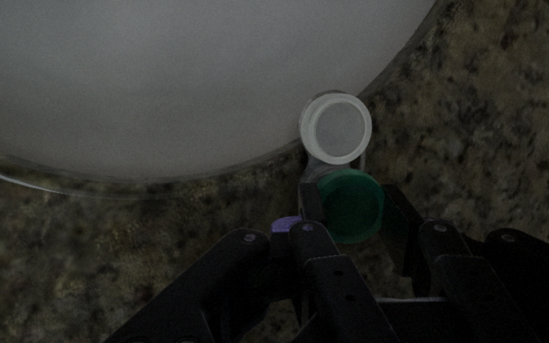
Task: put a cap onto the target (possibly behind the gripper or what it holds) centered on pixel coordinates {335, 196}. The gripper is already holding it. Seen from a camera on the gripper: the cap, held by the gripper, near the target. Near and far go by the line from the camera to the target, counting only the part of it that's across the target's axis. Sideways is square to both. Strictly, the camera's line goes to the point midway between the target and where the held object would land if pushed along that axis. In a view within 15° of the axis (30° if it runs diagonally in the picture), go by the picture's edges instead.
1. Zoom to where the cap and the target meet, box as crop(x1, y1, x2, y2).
crop(270, 140, 400, 270)
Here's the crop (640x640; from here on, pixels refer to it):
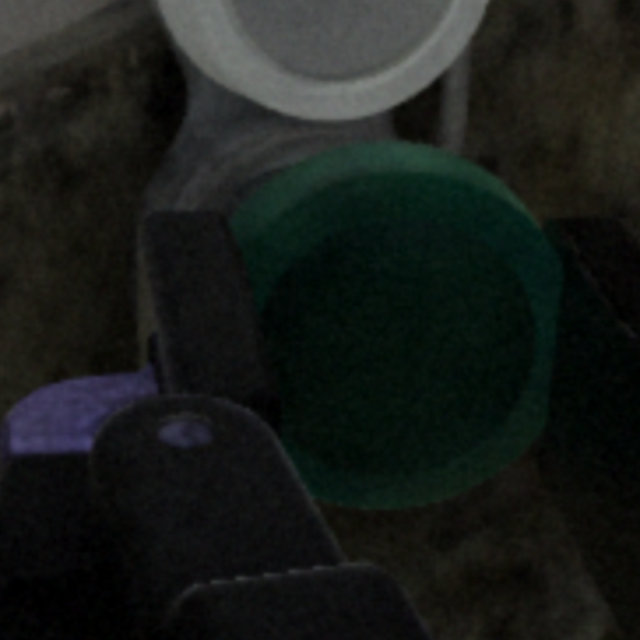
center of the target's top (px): (319, 279)
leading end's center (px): (374, 305)
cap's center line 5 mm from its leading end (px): (385, 329)
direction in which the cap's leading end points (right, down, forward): [-0.01, -0.33, 0.94]
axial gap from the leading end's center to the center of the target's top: 10 mm
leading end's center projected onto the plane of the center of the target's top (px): (323, 274)
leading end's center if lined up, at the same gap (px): (370, 310)
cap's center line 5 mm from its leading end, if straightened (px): (401, 322)
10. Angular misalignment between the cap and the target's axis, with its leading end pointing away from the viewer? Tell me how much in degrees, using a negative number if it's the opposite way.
10
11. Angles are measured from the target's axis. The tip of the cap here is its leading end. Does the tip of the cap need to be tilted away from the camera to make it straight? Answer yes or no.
no
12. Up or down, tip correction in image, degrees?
Down 15°
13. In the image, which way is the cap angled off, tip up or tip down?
Tip up
